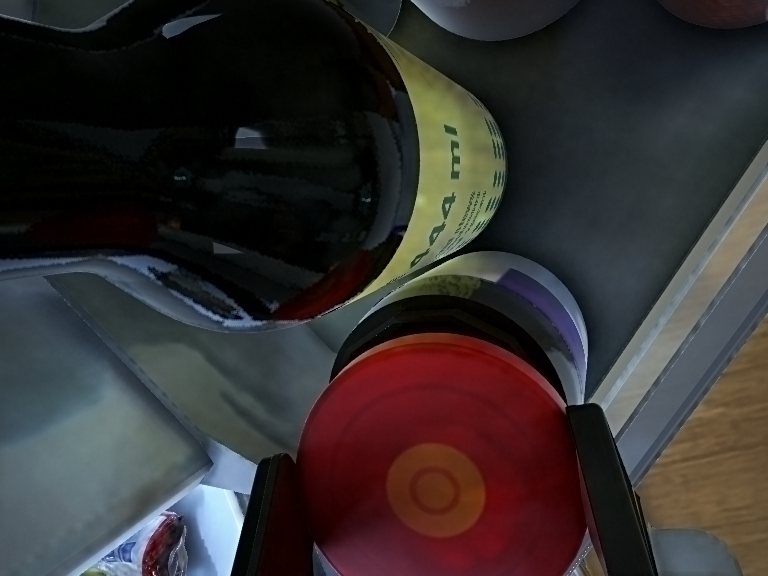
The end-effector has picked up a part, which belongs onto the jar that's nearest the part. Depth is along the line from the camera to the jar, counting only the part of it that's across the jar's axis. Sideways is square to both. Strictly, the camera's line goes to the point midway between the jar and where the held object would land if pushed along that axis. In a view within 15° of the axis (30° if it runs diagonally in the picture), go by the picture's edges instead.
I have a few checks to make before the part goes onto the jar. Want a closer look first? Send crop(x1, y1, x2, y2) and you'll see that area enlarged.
crop(190, 116, 650, 576)
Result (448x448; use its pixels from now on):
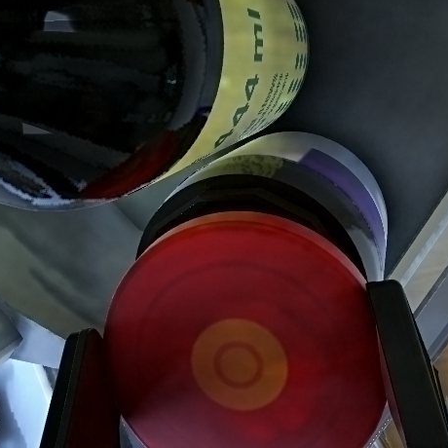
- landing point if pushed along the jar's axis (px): [253, 326]
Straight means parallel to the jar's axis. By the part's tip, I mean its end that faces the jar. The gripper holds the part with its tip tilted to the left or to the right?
The tip is tilted to the left.
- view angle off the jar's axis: 27 degrees
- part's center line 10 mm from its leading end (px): [239, 362]
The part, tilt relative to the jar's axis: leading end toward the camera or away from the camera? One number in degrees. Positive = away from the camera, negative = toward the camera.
5
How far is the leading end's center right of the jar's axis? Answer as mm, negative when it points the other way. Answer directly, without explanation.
6.6
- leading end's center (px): [244, 343]
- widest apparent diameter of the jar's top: 230 px
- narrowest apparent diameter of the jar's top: 201 px
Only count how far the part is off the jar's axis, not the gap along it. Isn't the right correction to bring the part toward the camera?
Yes
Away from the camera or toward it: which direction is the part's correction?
Toward the camera.
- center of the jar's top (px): [236, 303]
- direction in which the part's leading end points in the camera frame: [0.21, -0.14, 0.97]
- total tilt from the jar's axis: 8 degrees
